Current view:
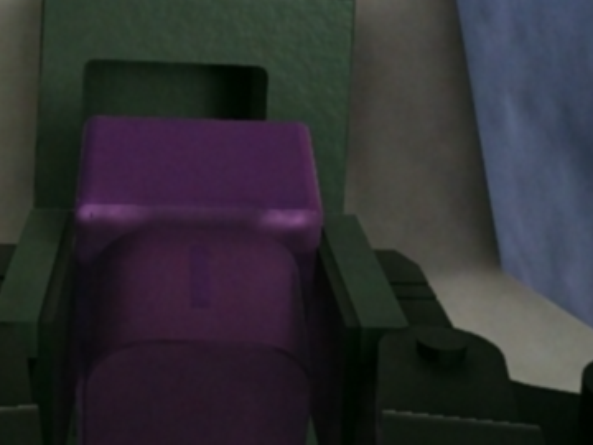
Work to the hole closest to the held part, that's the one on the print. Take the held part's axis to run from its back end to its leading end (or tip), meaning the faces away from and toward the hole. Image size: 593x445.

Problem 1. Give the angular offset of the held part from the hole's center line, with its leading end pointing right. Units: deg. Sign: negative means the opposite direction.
5

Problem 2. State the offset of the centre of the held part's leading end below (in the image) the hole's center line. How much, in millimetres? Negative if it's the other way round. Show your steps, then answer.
Leading end at [187, 292], hole at [167, 251]
Gap along the axis ≈ 24.9 mm
Pushed straight in, it lands at [170, 252]
Its miss has a component of 1.1 px down in the image
Scale that way ≈ 5.87 px/mm
Offset = 1.1 / 5.87 = 0.2 mm
Final answer: 0.2

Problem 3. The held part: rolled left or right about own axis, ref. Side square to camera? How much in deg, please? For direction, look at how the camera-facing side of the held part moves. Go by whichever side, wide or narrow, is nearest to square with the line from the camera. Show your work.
Across its leading end, its midline runs from [84, 289] to [288, 294]
Square to the camera, that would run from [84, 293] to [289, 290]
So it's rolled about 3° right
Final answer: Right, 3°

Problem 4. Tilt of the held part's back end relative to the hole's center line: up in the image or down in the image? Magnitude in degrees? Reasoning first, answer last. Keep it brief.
Leading end at [187, 292]
20 mm back along its center line: [188, 400]
If it were straight, that would be at [204, 333]
The difference has a component of 73.0 px down in the image
At about 7.53 px/mm, that's 73.0 / 7.53 = 9.7 mm
Its back end leans asin(9.7 / 20) = 29° that way, so its leading end points up in the image
Final answer: Down, 29°

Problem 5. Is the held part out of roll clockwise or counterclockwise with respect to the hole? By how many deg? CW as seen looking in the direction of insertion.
Counterclockwise, 2°

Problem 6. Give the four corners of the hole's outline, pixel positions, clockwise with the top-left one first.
[83, 58], [268, 66], [248, 438], [66, 437]
